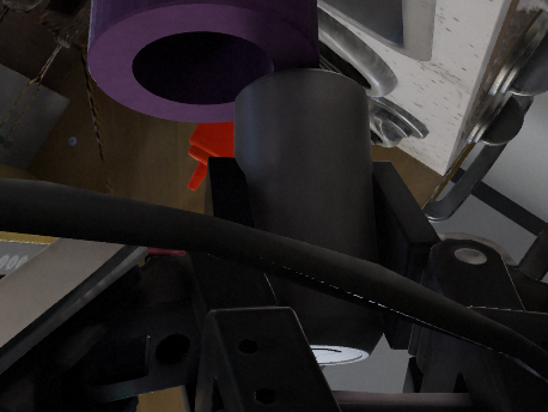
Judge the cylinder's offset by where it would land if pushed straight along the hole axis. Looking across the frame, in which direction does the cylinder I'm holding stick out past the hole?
To the right.

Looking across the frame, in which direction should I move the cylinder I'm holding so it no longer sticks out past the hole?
To the left.

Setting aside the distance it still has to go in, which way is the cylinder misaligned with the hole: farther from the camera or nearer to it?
Farther

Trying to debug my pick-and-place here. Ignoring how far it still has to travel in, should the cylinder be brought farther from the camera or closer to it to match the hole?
Closer

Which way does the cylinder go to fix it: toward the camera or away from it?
Toward the camera, 9 mm.
